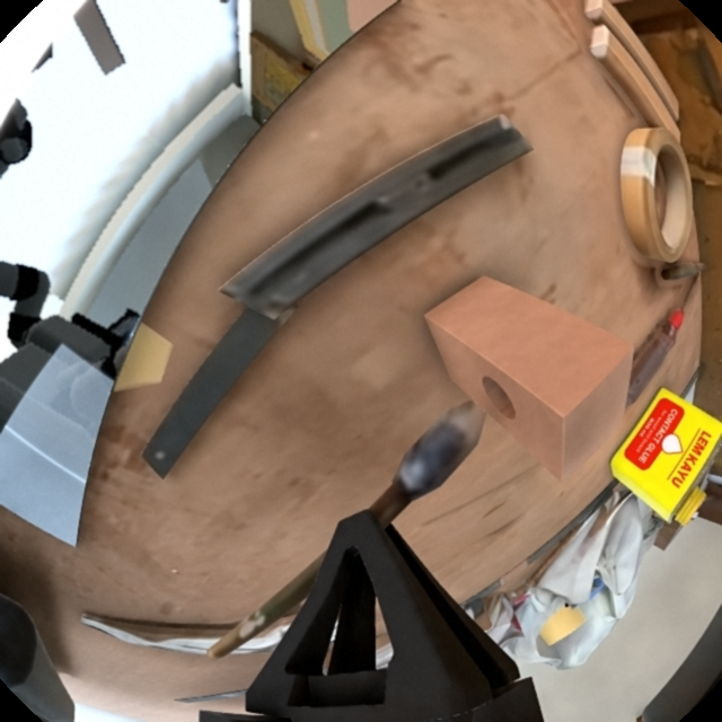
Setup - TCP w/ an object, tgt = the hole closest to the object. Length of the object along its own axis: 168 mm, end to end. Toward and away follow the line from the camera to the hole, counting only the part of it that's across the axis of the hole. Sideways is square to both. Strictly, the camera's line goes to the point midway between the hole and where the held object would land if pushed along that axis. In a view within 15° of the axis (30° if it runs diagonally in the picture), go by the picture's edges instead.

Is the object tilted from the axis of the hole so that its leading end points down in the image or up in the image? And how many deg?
Up, 13 degrees
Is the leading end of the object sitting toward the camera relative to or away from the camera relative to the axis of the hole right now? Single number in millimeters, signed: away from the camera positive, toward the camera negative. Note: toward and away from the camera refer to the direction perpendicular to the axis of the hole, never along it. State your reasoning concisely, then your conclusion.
Leading end at (477, 407), hole at (498, 398)
Gap along the axis ≈ 8.1 mm
Pushed straight in, it lands at (493, 395)
Its miss has a component of 2.1 px away from the camera
Scale that way ≈ 0.82 px/mm
Offset = 2.1 / 0.82 = 2.6 mm
Answer: +2.6
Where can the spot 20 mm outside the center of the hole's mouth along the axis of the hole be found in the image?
(455, 430)
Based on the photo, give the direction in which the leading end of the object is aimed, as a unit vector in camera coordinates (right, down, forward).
[0.69, -0.72, 0.12]
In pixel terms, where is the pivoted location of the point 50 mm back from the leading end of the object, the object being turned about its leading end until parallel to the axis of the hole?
(365, 484)
